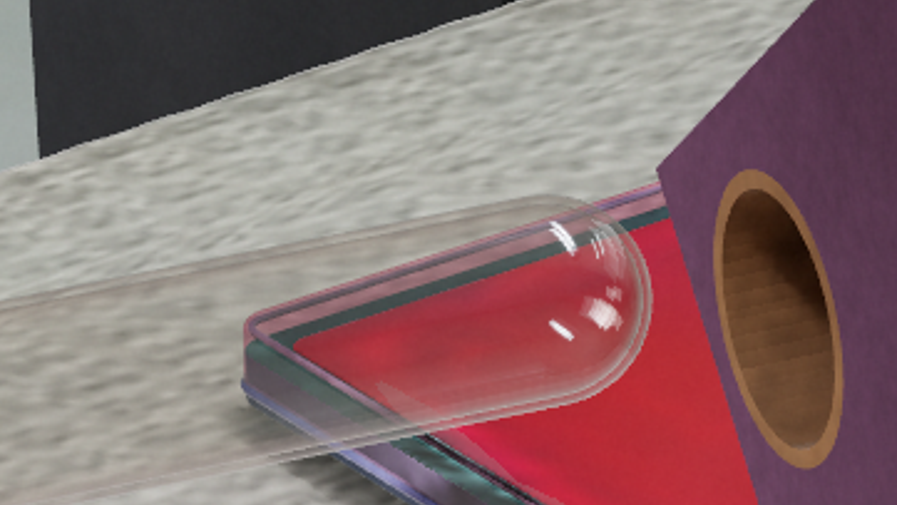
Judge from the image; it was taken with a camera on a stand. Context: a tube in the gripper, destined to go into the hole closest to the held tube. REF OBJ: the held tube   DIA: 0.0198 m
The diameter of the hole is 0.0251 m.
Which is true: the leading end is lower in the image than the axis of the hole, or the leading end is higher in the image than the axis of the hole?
Higher
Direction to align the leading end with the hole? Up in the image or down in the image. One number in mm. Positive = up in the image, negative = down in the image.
-6.2
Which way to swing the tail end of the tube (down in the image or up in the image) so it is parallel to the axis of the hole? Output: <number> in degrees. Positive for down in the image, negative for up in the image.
1
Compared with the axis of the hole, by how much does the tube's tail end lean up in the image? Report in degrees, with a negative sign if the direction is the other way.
1
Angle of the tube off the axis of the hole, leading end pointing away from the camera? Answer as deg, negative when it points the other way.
-7
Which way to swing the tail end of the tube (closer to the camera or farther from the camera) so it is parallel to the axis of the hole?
Closer
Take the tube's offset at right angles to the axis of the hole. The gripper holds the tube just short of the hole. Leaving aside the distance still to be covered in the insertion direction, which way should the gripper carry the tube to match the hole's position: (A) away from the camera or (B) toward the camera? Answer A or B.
A
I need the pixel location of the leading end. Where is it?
(646, 280)
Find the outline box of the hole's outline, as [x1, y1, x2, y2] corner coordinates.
[721, 189, 834, 449]
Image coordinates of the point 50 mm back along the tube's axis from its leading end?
(132, 383)
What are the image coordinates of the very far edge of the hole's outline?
(729, 329)
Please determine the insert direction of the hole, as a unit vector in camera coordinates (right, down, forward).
[0.92, -0.20, 0.33]
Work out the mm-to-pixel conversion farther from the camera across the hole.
4.0
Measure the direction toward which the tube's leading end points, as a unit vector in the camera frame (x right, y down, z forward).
[0.96, -0.20, 0.21]
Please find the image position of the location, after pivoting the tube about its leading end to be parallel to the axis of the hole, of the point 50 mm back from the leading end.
(148, 386)
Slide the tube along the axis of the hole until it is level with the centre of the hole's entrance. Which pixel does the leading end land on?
(769, 254)
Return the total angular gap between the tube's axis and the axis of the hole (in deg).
7 deg
